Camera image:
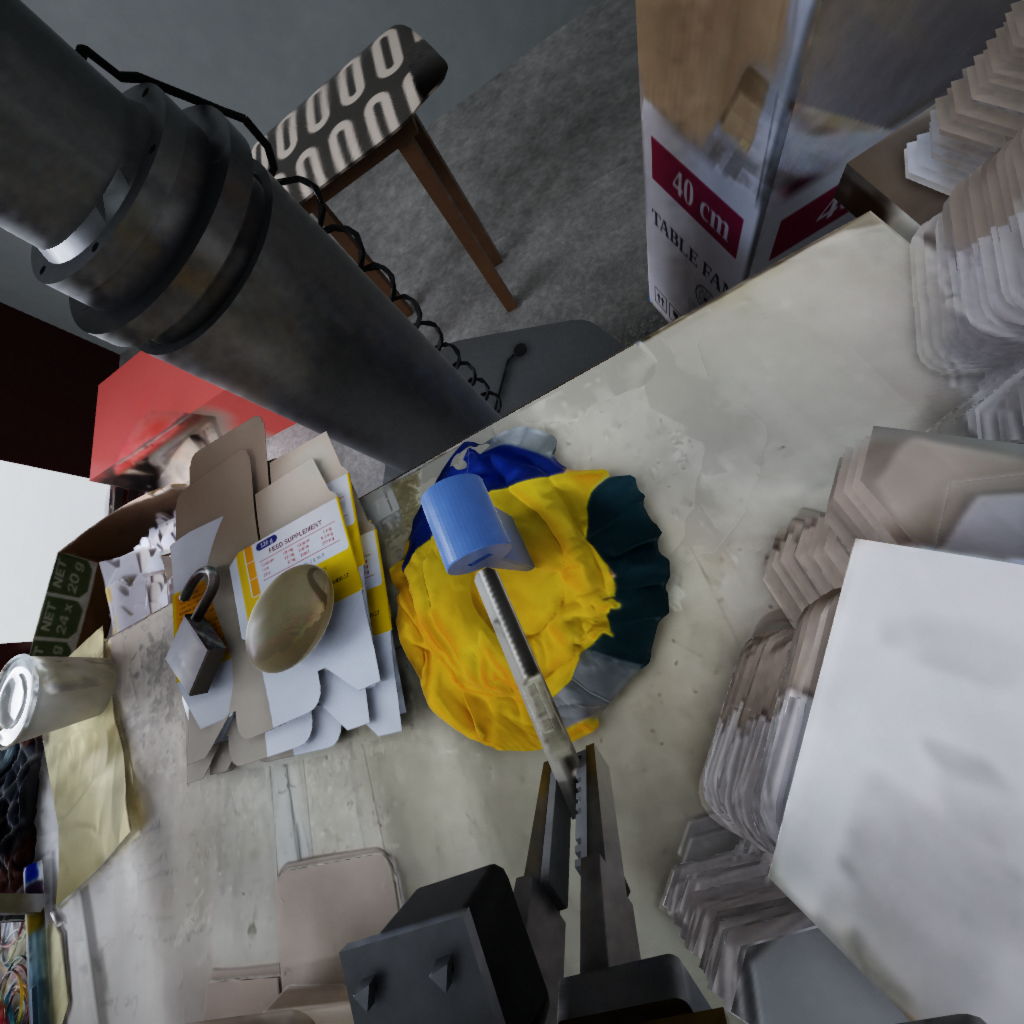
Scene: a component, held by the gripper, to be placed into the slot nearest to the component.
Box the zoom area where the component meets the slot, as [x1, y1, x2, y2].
[420, 540, 530, 650]
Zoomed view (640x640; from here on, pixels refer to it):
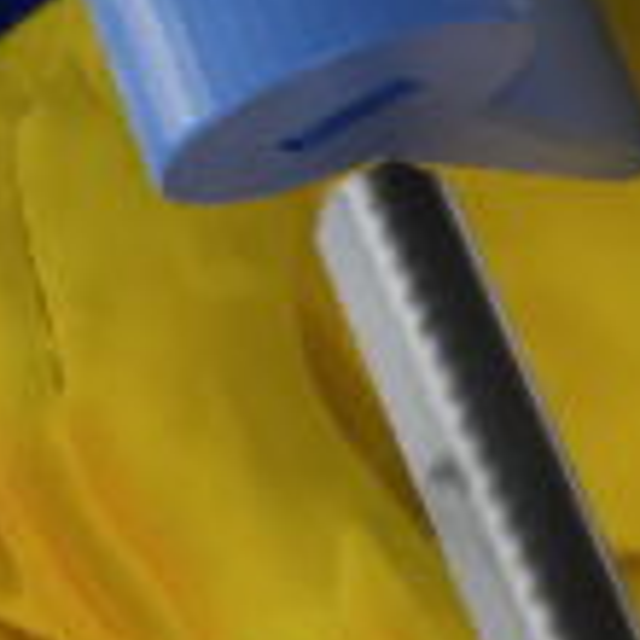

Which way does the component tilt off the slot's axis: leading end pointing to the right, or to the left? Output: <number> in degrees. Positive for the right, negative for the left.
-1

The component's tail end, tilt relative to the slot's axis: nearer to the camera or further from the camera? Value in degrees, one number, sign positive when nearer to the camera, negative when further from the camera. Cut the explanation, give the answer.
-1

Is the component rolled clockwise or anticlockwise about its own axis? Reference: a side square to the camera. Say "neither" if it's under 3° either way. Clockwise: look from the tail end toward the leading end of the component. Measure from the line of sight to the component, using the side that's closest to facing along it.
anticlockwise

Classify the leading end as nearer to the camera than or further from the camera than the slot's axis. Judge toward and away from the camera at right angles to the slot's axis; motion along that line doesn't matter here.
further

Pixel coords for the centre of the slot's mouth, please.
[349, 116]

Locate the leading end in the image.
[368, 176]

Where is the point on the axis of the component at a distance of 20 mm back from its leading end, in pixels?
[472, 421]

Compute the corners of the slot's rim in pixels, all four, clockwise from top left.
[273, 148], [398, 78], [425, 84], [303, 152]

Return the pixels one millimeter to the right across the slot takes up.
13.6

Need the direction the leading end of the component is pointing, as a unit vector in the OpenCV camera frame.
[-0.41, -0.85, 0.33]

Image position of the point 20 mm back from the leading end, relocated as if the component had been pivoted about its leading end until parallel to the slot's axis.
[469, 421]

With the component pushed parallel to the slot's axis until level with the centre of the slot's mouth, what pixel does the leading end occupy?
[355, 143]
